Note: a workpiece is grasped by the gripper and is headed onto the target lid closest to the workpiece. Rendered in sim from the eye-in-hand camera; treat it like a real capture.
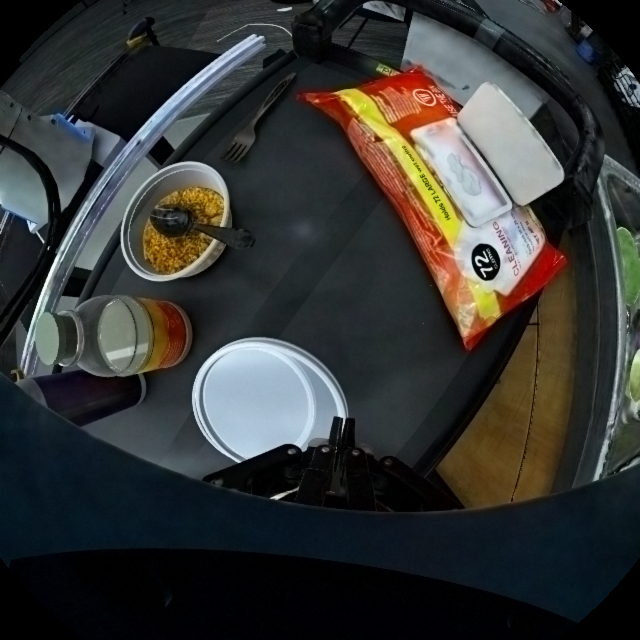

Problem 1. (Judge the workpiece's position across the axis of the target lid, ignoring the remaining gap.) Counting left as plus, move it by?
24.7 mm

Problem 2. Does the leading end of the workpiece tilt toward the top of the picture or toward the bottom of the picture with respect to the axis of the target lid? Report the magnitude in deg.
Up, 14°

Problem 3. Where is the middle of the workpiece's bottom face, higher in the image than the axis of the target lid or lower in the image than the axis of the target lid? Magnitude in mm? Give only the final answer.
Higher, 7.8 mm

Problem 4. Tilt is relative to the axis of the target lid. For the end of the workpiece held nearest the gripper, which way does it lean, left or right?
left

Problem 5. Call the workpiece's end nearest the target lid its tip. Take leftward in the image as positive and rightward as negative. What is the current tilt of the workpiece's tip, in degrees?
-7°

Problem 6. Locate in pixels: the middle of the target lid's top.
[249, 407]

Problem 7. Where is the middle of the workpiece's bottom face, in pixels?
[268, 413]

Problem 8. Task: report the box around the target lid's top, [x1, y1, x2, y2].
[191, 342, 315, 464]

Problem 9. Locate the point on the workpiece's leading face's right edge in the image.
[348, 419]

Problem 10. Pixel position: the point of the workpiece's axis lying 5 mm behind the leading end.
[266, 416]

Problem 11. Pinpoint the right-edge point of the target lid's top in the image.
[315, 409]

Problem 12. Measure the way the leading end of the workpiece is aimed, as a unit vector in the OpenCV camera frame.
[0.13, -0.22, 0.97]

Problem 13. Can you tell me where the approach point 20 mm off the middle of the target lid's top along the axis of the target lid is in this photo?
[243, 414]

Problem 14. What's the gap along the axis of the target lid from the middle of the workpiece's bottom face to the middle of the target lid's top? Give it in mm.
37.4 mm

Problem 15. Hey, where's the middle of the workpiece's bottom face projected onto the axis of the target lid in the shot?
[237, 420]

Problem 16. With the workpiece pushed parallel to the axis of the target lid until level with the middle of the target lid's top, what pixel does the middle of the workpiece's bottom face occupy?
[276, 400]
